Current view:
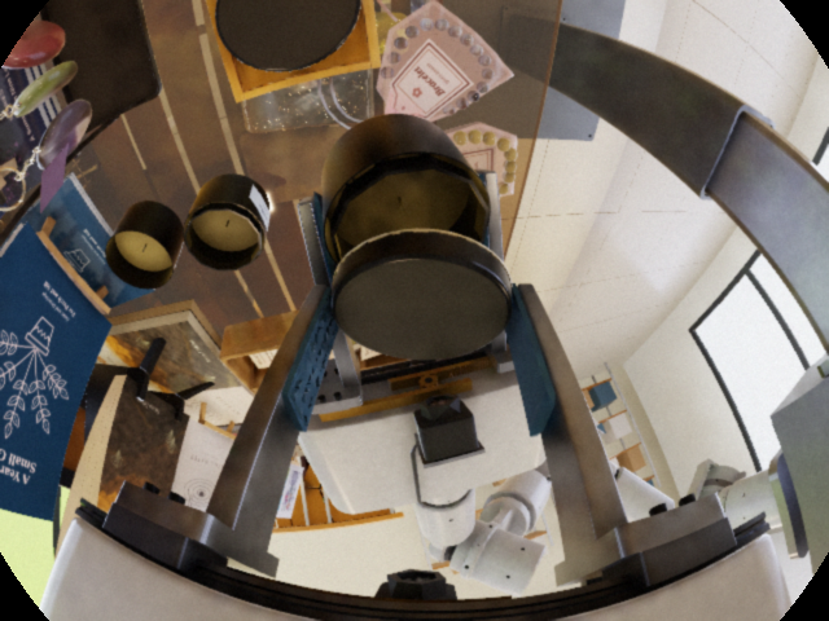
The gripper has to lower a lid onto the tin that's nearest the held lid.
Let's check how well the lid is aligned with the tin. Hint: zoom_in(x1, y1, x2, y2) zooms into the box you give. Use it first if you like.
zoom_in(260, 80, 590, 410)
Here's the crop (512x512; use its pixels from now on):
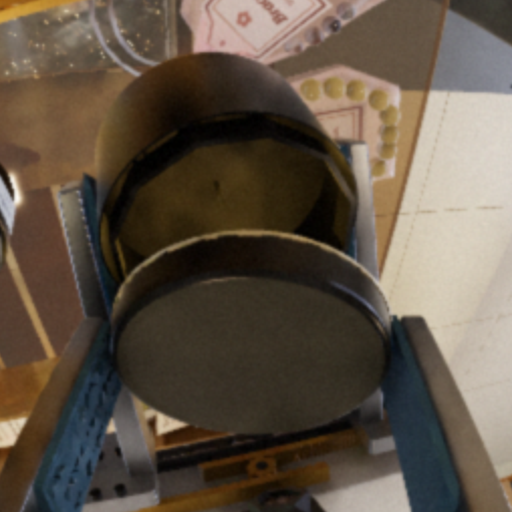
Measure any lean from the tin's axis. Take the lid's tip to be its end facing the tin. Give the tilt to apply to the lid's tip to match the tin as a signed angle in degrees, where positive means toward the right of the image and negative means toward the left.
-15°
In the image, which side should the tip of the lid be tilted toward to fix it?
Left
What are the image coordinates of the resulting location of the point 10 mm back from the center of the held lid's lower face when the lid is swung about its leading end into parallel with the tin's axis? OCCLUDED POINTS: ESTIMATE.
(262, 369)
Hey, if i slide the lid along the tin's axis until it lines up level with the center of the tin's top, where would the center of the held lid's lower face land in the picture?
(238, 295)
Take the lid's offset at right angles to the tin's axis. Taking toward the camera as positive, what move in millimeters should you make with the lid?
17 mm
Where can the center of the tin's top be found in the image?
(237, 245)
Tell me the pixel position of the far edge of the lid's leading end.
(274, 406)
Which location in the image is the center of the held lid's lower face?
(251, 336)
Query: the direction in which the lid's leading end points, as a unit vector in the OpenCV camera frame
[0.03, -0.81, 0.58]
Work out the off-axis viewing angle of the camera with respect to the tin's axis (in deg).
42°
